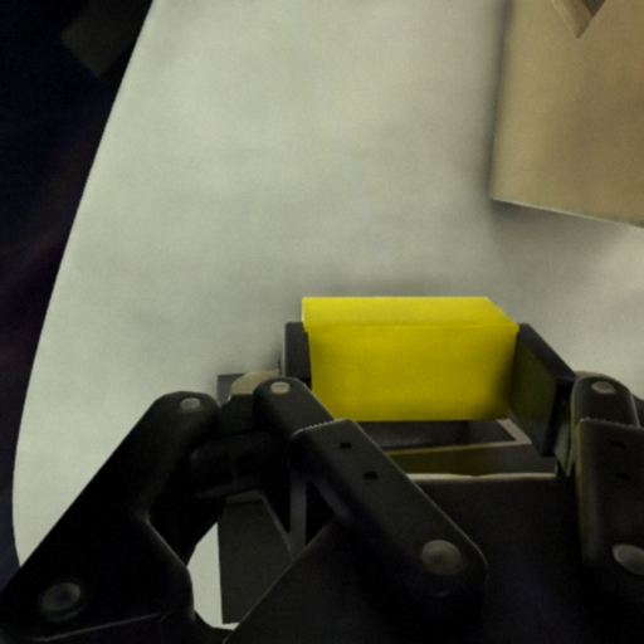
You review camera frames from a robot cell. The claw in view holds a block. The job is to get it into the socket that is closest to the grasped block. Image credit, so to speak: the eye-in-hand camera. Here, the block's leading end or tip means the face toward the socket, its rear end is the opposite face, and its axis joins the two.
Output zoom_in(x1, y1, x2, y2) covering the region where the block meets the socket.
zoom_in(180, 190, 560, 570)
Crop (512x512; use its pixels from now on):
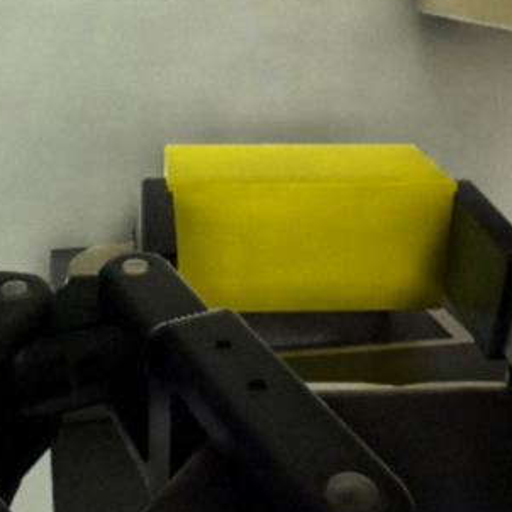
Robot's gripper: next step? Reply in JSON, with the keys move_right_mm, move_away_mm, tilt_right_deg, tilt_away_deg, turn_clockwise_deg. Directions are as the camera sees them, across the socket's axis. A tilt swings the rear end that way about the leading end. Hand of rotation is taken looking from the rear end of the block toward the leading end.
{"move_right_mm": 0.2, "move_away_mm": -0.3, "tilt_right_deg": -1, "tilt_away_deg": 2, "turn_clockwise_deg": -7}
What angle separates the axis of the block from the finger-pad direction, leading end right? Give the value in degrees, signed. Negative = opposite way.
0
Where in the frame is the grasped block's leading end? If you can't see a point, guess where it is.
(293, 282)
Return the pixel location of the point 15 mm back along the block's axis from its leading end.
(297, 221)
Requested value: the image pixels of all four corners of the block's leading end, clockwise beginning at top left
(164, 257), (401, 254), (442, 310), (166, 314)
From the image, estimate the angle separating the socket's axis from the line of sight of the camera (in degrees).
64
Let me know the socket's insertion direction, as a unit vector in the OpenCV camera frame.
[-0.01, 0.96, 0.29]
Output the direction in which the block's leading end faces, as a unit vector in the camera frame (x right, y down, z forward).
[-0.01, 0.95, 0.32]
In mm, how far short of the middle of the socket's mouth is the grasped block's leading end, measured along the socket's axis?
8.0 mm
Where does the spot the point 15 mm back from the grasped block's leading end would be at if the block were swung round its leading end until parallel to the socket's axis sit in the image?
(297, 221)
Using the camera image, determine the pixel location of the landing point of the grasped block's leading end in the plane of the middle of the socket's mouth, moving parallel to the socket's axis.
(292, 313)
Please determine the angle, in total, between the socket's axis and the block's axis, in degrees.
2
